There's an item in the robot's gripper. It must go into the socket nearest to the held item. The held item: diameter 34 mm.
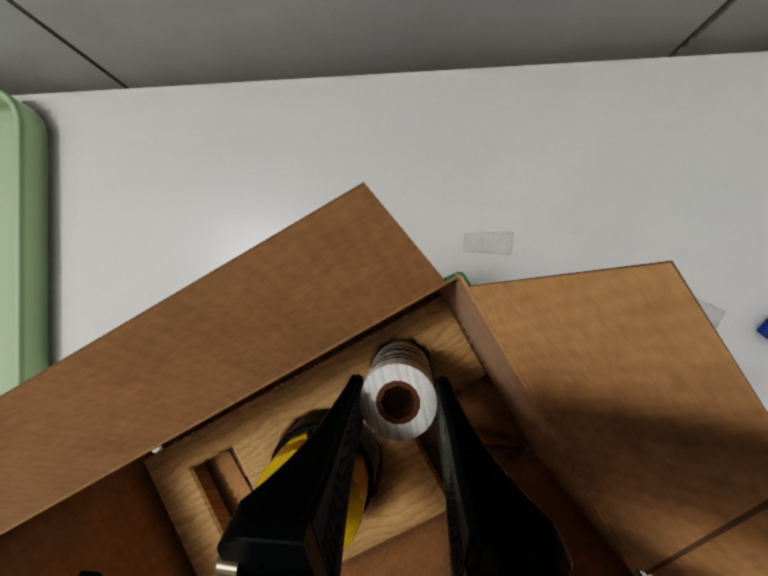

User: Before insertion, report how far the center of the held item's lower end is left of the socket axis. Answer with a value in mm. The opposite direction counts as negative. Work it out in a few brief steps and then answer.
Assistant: Leading end at (401, 369), socket at (401, 368)
Gap along the axis ≈ 3.8 mm
Pushed straight in, it lands at (401, 368)
Its miss has a component of 0.6 px left
Scale that way ≈ 1.65 px/mm
Offset = 0.6 / 1.65 = 0.4 mm
Answer: 0.4

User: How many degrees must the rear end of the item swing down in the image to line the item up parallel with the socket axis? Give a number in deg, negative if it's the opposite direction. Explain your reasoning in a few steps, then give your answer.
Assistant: Leading end at (401, 369)
30 mm back along its center line: (399, 388)
If it were straight, that would be at (399, 385)
The difference has a component of 2.9 px down in the image
At about 2.06 px/mm, that's 2.9 / 2.06 = 1.4 mm
Its rear end leans asin(1.4 / 30) = 3° that way, so its leading end points up in the image
Answer: -3

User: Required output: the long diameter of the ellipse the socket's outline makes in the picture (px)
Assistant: 65 px

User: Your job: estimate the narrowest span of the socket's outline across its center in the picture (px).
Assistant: 62 px

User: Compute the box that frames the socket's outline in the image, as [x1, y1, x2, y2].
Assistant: [370, 337, 433, 400]

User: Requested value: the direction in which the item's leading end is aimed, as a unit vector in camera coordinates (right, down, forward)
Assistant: [0.09, -0.02, 1.00]

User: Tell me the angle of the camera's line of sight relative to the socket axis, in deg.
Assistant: 14°
